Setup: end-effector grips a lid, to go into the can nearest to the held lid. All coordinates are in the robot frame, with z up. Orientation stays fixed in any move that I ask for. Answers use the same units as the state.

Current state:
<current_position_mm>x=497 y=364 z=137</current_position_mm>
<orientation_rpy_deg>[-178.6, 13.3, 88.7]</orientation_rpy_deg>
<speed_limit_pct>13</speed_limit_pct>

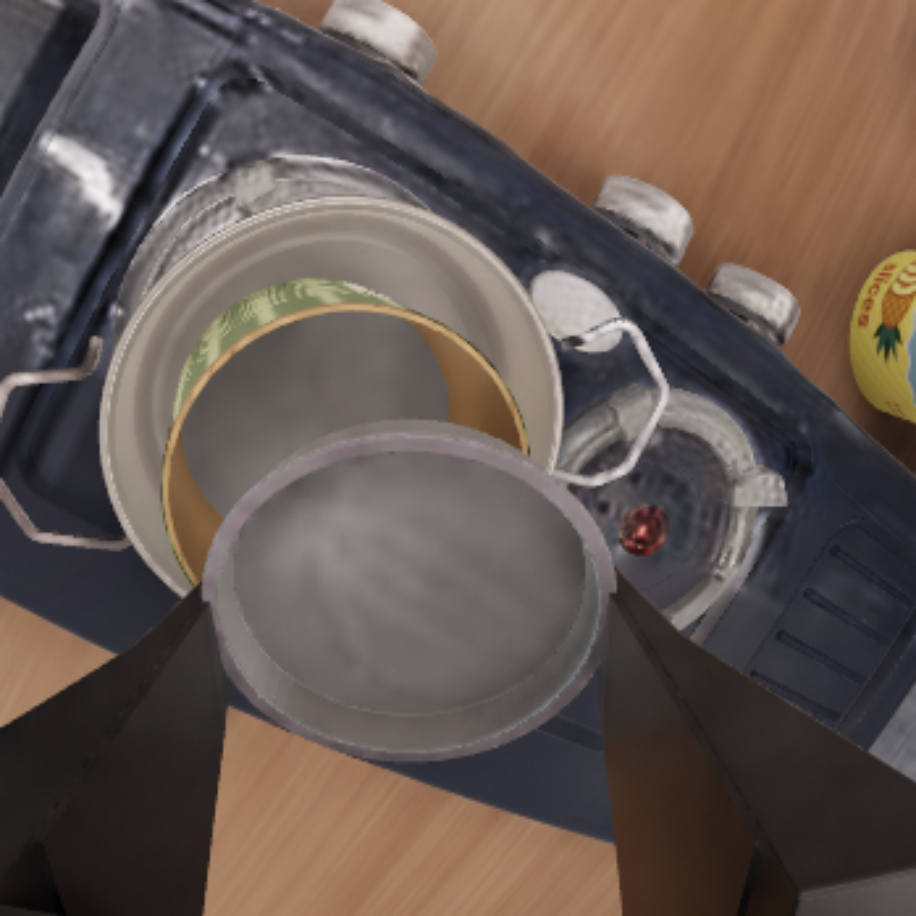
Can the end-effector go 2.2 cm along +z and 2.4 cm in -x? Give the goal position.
x=473 y=364 z=159
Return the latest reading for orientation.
[-178.6, 13.3, 88.7]
